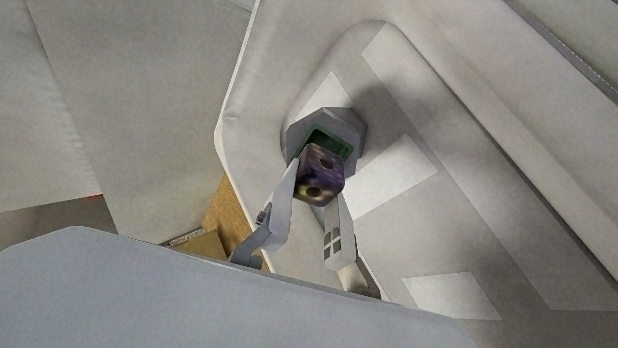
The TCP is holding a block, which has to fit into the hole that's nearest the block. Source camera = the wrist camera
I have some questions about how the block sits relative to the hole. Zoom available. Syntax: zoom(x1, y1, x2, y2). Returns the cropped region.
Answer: zoom(260, 110, 360, 210)
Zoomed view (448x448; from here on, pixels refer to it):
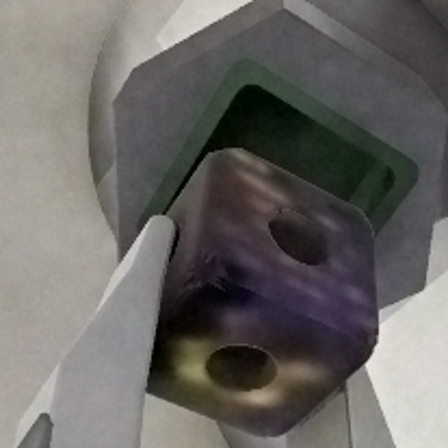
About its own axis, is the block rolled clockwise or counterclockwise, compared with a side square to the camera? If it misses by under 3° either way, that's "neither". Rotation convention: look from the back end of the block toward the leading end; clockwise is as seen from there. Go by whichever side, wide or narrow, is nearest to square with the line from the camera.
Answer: Clockwise
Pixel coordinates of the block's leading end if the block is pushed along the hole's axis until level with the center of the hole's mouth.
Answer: (254, 200)
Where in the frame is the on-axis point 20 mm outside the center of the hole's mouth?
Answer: (276, 239)
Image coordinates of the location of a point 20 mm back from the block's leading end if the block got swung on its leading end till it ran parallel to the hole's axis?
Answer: (253, 276)
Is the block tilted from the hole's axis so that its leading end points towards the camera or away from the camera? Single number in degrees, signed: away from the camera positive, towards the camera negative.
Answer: -19
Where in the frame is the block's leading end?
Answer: (254, 231)
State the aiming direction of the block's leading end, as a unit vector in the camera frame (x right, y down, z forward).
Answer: [0.09, -0.71, 0.70]
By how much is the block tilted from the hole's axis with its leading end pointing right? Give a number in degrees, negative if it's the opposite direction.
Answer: 3
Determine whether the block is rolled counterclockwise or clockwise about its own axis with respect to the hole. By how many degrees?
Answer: 1° counterclockwise
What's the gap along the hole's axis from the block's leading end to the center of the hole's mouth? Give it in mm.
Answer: 16.9 mm
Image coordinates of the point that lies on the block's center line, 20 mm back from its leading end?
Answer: (247, 306)
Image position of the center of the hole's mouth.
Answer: (274, 201)
